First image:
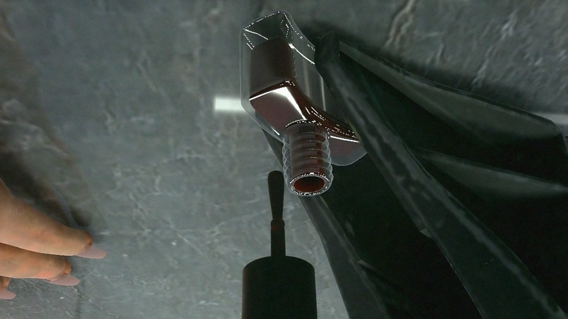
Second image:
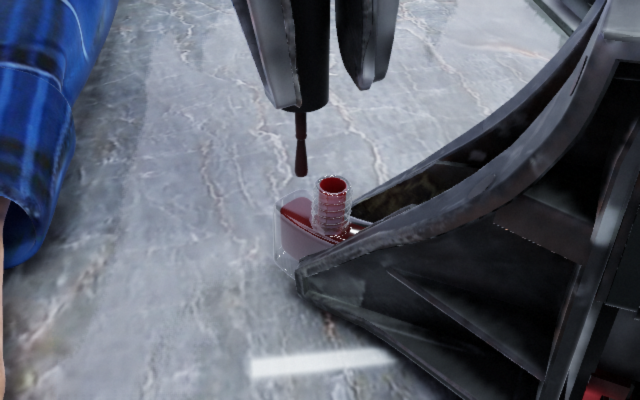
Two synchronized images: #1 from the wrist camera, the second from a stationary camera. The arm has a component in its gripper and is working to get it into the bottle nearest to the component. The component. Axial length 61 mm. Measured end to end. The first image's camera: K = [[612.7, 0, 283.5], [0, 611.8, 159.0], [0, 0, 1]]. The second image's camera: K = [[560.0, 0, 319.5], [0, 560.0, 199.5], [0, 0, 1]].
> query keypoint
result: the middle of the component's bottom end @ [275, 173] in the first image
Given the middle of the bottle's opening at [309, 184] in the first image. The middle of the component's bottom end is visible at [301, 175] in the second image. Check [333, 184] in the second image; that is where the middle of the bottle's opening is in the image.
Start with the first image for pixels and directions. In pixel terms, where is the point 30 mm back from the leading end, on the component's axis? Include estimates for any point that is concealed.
[278, 294]

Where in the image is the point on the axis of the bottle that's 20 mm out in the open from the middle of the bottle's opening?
[314, 261]

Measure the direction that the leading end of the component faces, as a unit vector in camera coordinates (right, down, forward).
[-0.02, -0.81, 0.59]

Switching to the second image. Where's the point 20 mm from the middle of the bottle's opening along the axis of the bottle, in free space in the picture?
[335, 126]

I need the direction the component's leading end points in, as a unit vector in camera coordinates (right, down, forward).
[-0.01, 0.78, 0.62]

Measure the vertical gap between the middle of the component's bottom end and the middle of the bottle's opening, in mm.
0.4 mm

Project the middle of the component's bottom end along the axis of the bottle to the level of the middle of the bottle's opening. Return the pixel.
[301, 175]

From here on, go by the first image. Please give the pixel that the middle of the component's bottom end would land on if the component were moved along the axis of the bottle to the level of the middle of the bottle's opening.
[275, 171]

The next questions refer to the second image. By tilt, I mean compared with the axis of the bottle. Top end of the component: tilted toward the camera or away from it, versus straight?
Away

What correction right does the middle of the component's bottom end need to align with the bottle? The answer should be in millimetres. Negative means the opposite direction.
9.3

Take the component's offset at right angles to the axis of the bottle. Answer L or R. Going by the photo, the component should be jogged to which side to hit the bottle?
R

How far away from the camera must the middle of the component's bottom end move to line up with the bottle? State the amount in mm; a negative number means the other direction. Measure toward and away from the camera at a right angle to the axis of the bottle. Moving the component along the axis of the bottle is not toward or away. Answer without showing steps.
-3.8

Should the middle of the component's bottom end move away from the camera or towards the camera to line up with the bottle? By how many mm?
Towards, 3.8 mm

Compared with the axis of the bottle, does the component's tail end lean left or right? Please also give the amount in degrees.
Left, 1 degree

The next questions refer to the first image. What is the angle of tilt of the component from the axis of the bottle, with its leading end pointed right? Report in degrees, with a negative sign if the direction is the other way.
0

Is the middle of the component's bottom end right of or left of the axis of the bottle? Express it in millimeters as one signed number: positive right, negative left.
-7.8
